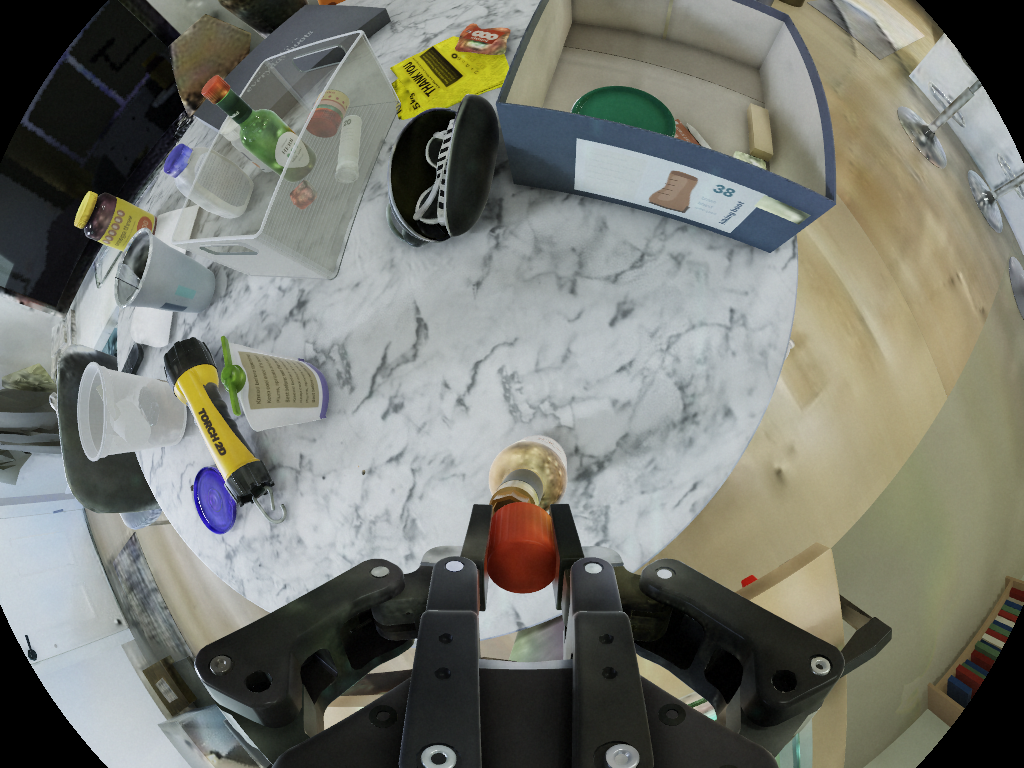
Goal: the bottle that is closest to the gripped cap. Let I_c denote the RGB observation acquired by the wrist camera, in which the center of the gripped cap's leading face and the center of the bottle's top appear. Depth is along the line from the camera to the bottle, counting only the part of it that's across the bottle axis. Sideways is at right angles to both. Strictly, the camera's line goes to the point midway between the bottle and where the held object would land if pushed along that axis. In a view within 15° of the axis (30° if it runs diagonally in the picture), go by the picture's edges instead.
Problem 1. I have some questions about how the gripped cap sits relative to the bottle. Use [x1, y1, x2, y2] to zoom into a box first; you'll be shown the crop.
[440, 440, 600, 600]
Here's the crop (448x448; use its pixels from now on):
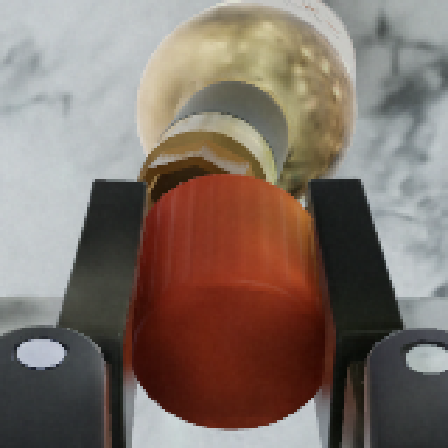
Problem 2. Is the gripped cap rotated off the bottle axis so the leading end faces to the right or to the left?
left
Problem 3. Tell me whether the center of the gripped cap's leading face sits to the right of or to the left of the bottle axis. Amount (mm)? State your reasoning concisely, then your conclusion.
Leading end at [229, 251], bottle at [192, 219]
Gap along the axis ≈ 16.2 mm
Pushed straight on, it lands at [241, 217]
Its miss has a component of 44.9 px to the right
Scale that way ≈ 7.04 px/mm
Offset = 44.9 / 7.04 = 6.4 mm
Final answer: right, 6.4 mm
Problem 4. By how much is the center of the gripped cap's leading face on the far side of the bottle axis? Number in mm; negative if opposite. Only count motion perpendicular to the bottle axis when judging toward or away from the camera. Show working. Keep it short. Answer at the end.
Leading end at [229, 251], bottle at [192, 219]
Gap along the axis ≈ 16.2 mm
Pushed straight on, it lands at [241, 217]
Its miss has a component of 20.1 px nearer to the camera
Scale that way ≈ 6.65 px/mm
Offset = 20.1 / 6.65 = 3.0 mm
Final answer: -3.0
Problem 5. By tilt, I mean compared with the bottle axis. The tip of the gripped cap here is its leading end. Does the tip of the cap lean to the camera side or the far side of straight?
It leans to the camera side, by 11°.
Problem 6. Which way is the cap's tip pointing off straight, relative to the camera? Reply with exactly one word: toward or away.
toward
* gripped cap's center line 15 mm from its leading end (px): [229, 318]
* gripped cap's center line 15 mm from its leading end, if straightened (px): [216, 289]
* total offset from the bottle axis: 7.1 mm
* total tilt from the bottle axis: 15°
